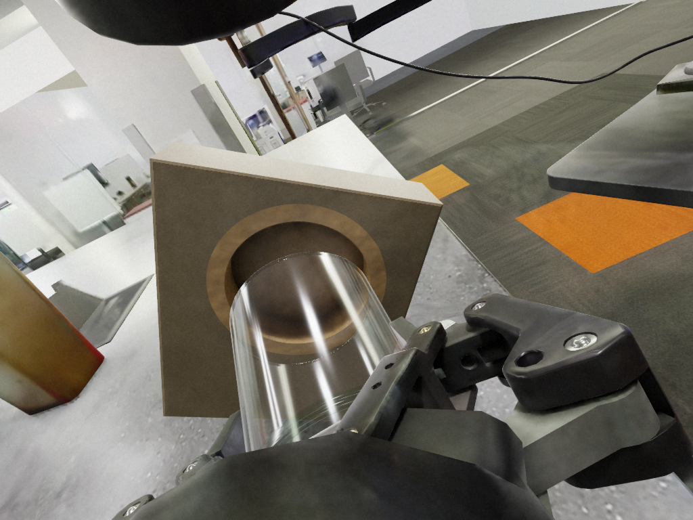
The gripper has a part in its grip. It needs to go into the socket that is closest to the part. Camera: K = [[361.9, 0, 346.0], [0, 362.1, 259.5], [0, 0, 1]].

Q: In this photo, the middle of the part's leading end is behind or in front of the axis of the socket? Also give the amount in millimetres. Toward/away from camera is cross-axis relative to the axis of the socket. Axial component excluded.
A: 11 mm behind

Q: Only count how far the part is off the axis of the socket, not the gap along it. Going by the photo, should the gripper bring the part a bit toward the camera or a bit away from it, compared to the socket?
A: A bit toward the camera, 11 mm.

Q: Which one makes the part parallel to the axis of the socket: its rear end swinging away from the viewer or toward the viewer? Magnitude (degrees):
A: 3° toward

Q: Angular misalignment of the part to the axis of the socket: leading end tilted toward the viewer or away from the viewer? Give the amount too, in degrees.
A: 3° toward

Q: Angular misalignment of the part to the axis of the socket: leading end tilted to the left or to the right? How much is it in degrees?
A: 11° left

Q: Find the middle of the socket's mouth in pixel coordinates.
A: (299, 288)

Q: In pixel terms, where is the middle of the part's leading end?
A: (304, 312)

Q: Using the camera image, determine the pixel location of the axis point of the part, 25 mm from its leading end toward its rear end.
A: (314, 343)

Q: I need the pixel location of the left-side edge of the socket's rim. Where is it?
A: (224, 290)

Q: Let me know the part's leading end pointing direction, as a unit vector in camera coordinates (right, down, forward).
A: [-0.31, -0.51, 0.80]

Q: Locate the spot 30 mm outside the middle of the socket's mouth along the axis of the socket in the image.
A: (299, 320)

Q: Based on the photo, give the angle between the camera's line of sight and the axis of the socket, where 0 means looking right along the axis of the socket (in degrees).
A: 33

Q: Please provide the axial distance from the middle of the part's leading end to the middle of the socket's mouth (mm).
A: 9

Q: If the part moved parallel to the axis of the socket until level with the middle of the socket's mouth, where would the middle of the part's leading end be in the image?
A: (303, 303)

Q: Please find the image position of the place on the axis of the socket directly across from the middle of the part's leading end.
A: (299, 296)

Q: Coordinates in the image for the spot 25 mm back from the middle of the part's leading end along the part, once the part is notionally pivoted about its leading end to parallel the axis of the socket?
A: (304, 342)

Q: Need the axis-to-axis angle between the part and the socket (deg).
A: 12
